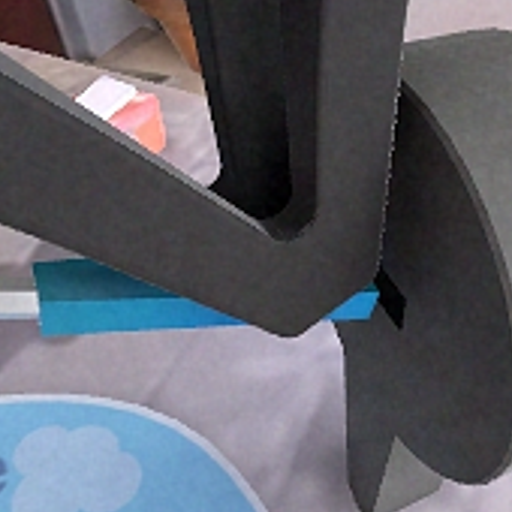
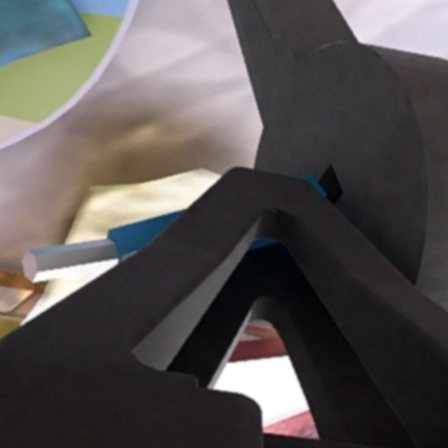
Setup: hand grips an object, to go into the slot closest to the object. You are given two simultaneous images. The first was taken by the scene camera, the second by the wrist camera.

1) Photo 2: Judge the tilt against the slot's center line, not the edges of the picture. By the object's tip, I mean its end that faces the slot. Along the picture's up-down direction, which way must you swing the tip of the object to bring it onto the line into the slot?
Downward
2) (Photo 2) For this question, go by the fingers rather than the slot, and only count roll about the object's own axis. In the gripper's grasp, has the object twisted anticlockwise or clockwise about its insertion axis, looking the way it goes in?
Clockwise
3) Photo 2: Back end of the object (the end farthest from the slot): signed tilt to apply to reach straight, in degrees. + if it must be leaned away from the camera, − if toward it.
13°
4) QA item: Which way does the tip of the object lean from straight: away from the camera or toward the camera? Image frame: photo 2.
The tip leans 13° away from the camera.
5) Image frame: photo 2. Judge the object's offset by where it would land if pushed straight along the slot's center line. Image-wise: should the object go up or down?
Up
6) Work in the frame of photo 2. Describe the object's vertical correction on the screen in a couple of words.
Move it up
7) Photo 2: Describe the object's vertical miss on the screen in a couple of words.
Too far down
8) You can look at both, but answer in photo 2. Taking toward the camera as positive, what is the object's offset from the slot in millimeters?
1.9 mm
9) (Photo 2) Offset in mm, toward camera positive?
1.9 mm
